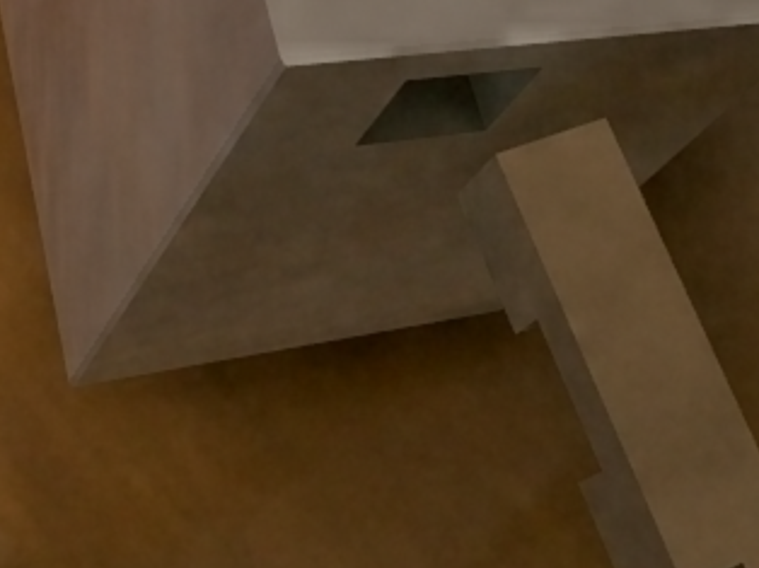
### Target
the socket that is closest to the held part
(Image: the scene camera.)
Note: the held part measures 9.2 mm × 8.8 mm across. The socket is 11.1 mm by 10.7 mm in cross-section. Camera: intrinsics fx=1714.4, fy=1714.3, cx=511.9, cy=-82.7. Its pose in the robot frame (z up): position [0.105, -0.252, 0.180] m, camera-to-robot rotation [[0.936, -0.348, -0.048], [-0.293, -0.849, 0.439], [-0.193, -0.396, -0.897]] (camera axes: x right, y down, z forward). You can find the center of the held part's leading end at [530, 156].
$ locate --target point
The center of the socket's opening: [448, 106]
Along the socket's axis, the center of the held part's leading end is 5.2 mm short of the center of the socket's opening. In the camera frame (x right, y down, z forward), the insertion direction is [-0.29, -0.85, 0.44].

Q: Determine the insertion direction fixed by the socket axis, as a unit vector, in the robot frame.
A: [0.00, 1.00, 0.00]

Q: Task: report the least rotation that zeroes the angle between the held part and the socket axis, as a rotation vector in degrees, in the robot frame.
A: [-8, 0, -5]

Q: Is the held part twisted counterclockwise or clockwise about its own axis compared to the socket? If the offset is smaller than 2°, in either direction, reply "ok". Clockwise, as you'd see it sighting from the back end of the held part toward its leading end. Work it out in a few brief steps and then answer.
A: Across its leading end, its midline runs from [475, 175] to [583, 138]
Matched to the socket, that would run from [477, 172] to [580, 141]
So it's rolled about 6° counterclockwise
Final answer: Counterclockwise

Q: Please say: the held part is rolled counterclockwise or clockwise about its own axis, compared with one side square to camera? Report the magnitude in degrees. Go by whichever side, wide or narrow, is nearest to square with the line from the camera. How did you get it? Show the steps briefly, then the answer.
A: Across its leading end, its midline runs from [475, 175] to [583, 138]
Square to the camera, that would run from [472, 182] to [587, 130]
So it's rolled about 27° clockwise
Final answer: Clockwise, 27°

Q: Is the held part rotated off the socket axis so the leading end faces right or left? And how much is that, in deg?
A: Left, 6°

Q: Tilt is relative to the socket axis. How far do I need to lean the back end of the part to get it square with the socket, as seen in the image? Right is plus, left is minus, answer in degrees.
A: -6°

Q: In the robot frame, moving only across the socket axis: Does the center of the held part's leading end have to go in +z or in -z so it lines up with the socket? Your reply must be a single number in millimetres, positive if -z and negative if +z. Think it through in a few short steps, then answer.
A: Move right ≈ -4.6 mm, along [0.99, 0.00, -0.11]
Move away from the camera ≈ -1.1 mm, along [-0.11, 0.00, -0.99]
z: -4.6 × -0.11 + -1.1 × -0.99 = 1.6 mm
Final answer: -1.6

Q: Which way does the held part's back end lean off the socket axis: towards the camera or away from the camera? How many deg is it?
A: Away, 7°

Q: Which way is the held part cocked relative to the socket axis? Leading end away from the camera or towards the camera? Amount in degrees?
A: Towards, 7°

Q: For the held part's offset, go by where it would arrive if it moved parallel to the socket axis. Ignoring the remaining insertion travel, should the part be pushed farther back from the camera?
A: No.
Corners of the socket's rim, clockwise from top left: [406, 80], [543, 66], [485, 130], [354, 146]
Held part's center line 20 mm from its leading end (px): [646, 419]
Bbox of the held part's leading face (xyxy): [456, 117, 605, 194]
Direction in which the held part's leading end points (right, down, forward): [-0.40, -0.86, 0.31]
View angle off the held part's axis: 79°
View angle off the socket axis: 69°
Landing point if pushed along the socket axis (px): [509, 92]
